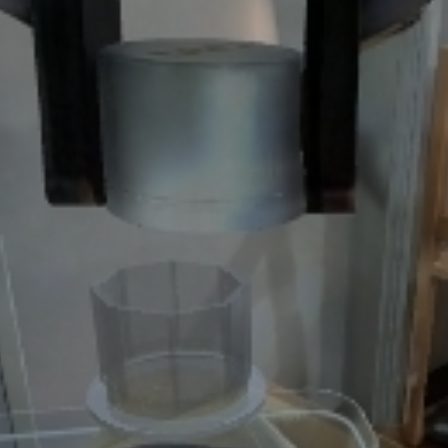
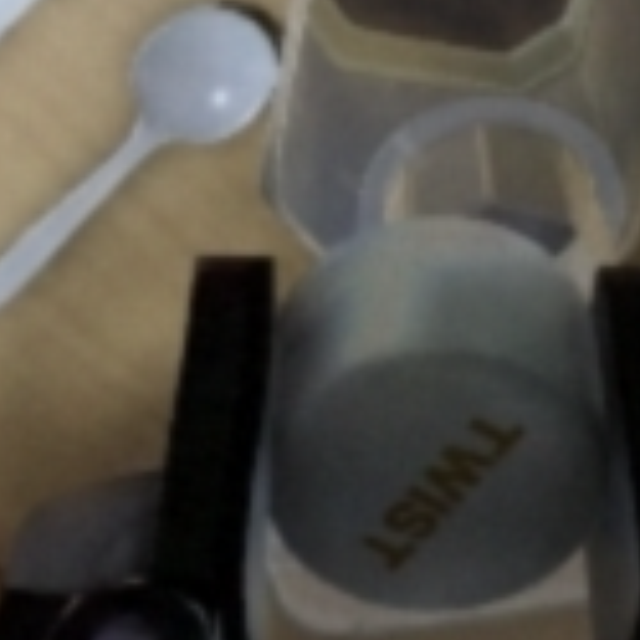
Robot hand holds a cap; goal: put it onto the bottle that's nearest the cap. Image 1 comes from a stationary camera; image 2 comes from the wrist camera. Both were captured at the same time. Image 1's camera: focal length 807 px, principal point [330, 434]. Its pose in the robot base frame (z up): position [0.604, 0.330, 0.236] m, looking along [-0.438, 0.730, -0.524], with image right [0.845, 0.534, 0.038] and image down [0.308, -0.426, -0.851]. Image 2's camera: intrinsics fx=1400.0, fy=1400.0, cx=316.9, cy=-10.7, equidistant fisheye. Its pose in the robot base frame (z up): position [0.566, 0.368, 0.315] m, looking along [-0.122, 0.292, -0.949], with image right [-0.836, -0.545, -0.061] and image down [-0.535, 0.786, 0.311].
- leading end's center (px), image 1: [211, 201]
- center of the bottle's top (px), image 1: [171, 284]
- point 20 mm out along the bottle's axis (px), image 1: [163, 162]
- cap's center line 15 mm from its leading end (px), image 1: [207, 99]
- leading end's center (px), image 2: [432, 358]
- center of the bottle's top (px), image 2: [499, 303]
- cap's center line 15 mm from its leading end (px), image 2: [433, 448]
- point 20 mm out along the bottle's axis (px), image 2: [510, 409]
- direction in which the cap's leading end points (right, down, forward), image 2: [0.06, -0.30, 0.95]
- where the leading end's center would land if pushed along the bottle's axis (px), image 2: [430, 282]
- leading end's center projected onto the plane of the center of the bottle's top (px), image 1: [214, 291]

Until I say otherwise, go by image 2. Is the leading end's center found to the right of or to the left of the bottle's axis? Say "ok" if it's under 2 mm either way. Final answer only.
left

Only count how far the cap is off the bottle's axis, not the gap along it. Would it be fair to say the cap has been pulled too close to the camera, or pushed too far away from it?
pulled

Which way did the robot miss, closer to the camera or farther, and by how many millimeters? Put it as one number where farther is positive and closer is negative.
-3.3 mm

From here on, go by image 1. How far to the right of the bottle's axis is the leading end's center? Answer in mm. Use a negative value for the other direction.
7.1

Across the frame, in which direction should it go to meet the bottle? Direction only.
left
